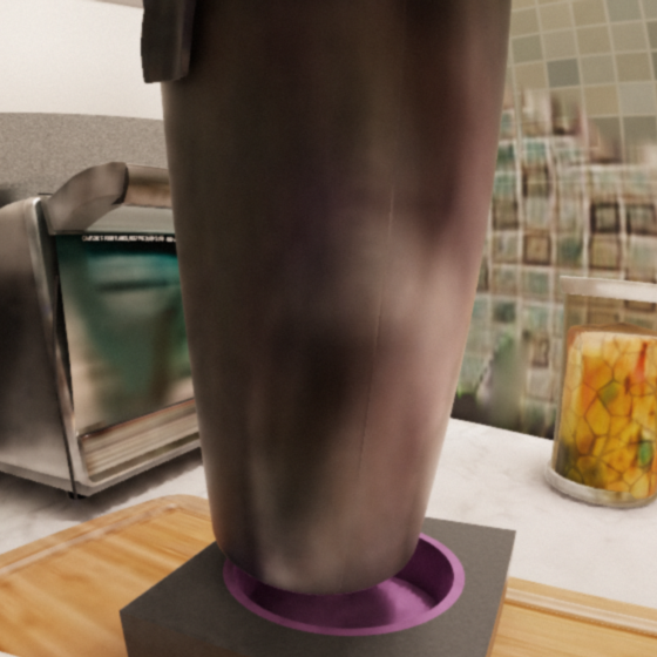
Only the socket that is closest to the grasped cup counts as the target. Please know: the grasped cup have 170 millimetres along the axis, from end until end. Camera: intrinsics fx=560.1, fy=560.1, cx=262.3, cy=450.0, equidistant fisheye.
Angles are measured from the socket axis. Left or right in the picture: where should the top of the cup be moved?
Left
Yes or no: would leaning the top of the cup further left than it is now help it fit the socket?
yes
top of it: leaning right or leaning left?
right
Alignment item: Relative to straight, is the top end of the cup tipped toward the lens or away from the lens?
The top end is tipped 14° toward the lens.
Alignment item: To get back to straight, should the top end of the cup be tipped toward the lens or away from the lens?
The top end should be tipped 14° away from the lens.
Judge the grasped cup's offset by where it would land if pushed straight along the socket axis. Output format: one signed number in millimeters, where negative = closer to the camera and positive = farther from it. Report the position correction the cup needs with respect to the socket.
-10.9
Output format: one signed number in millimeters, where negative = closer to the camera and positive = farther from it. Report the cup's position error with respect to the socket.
10.9
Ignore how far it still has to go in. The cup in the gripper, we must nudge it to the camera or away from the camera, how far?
To the camera, 10.9 mm.
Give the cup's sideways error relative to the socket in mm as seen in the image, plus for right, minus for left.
-10.2 mm
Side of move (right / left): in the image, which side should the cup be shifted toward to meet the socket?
Right
